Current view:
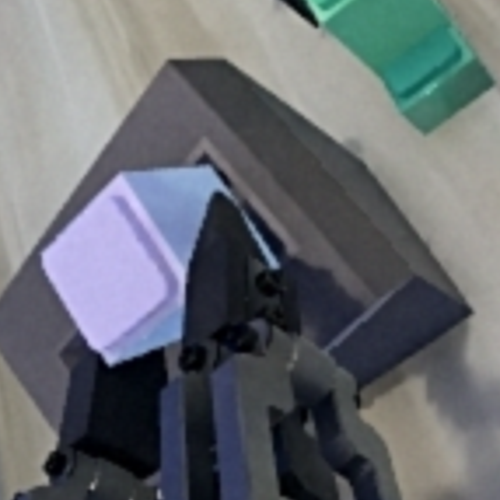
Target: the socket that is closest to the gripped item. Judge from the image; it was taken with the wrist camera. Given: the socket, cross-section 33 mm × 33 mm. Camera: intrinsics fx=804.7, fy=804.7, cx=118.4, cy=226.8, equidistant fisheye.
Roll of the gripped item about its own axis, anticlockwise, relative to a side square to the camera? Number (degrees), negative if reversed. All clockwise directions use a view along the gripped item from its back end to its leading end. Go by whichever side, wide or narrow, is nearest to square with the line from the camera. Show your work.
Across its leading end, its midline runs from (171, 202) to (237, 301)
Square to the camera, that would run from (189, 191) to (218, 309)
So it's rolled about 23° anticlockwise
=> 23
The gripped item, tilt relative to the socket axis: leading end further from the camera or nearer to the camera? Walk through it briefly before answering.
If it were straight, the gripped item would be seen about 36° from end-on
It's seen about 32° from end-on
Its back end leans 36 - 32 = 4° nearer to the camera, so its leading end points further from the camera
=> further
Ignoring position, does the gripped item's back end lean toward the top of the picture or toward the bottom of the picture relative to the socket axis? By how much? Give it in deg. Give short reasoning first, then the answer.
Leading end at (203, 250)
30 mm back along its center line: (135, 267)
If it were straight, that would be at (131, 276)
The difference has a component of 7.2 px toward the top of the picture
At about 4.35 px/mm, that's 7.2 / 4.35 = 1.7 mm
Its back end leans asin(1.7 / 30) = 3° that way, so its leading end points toward the bottom of the picture
=> up, 3°
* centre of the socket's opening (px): (208, 239)
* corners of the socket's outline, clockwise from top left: (205, 150), (286, 247), (211, 324), (139, 232)
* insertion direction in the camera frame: [0.64, -0.17, 0.75]
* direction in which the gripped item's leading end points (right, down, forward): [0.61, -0.10, 0.79]
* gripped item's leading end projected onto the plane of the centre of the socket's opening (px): (211, 248)
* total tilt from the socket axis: 5°
